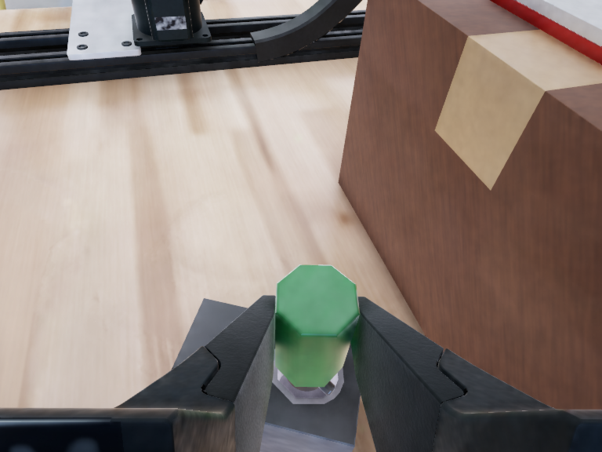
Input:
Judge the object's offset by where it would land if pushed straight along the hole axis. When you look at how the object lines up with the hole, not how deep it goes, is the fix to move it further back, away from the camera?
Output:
Yes

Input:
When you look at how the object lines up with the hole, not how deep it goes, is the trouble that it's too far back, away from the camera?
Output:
No

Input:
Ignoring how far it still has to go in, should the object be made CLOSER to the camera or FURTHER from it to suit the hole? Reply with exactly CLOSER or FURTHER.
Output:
FURTHER
